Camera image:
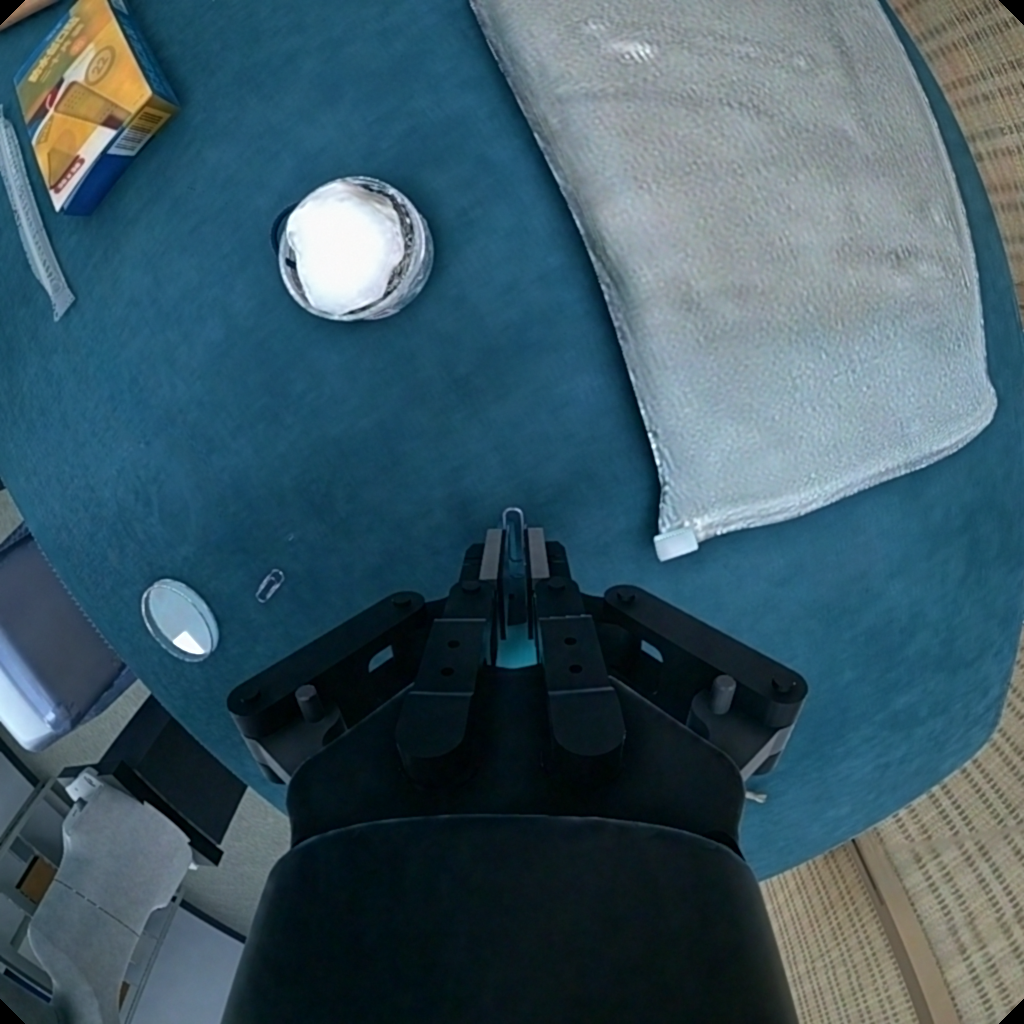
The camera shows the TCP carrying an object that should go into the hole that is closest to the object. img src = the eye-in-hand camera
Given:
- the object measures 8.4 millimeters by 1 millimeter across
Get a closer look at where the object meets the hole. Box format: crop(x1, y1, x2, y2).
crop(460, 510, 600, 650)
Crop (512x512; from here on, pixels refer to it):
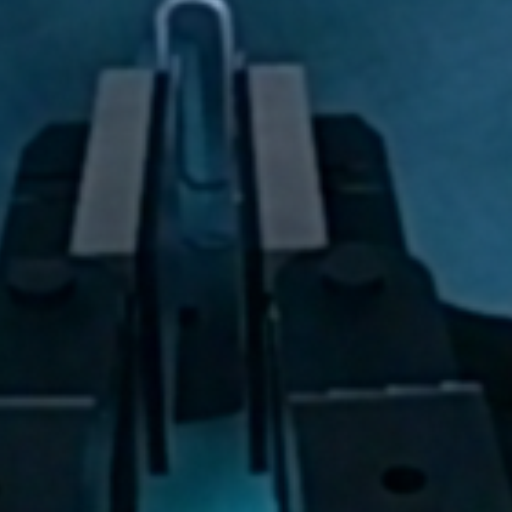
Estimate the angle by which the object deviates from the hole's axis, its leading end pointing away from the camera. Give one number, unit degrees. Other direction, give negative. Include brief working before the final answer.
If it were straight, the object would be seen about 60° from end-on
It's seen about 60° from end-on
Its rear end leans 60 - 60 = 0°
Answer: 0
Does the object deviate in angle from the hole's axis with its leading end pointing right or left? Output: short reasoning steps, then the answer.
Leading end at (210, 252)
20 mm back along its center line: (201, 72)
If it were straight, that would be at (216, 73)
The difference has a component of 15.1 px left
At about 10.35 px/mm, that's 15.1 / 10.35 = 1.5 mm
Its rear end leans asin(1.5 / 20) = 4° that way, so its leading end points right
Answer: right
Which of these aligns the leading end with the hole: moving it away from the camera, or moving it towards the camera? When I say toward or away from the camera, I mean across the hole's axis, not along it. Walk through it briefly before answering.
Leading end at (210, 252), hole at (146, 315)
Gap along the axis ≈ 2.9 mm
Pushed straight in, it lands at (209, 276)
Its miss has a component of 40.6 px away from the camera
Scale that way ≈ 5.2 px/mm
Offset = 40.6 / 5.2 = 7.8 mm
Answer: towards
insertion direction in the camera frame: [-0.02, 0.93, 0.38]
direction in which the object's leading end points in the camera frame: [0.05, 0.93, 0.37]
